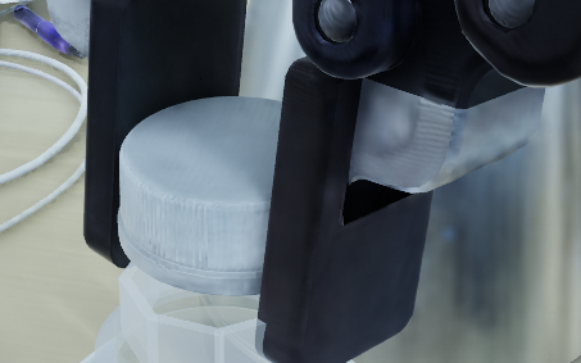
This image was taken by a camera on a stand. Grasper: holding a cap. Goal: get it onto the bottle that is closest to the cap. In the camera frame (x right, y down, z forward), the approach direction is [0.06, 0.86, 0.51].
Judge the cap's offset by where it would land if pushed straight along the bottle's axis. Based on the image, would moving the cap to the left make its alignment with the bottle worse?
No
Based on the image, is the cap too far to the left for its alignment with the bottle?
No
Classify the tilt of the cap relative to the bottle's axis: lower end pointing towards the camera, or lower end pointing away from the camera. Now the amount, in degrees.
0 degrees
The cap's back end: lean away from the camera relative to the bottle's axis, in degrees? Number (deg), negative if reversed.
0
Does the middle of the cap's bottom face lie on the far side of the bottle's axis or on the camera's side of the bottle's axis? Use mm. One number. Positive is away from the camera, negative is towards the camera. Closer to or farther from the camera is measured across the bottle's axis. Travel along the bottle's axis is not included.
7.3
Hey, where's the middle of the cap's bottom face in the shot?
[233, 229]
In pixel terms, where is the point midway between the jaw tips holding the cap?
[237, 291]
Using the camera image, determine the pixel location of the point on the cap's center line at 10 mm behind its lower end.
[232, 159]
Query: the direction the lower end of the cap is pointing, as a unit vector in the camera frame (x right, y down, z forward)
[0.07, 0.86, 0.51]
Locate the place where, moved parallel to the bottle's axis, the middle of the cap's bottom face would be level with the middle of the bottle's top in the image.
[233, 242]
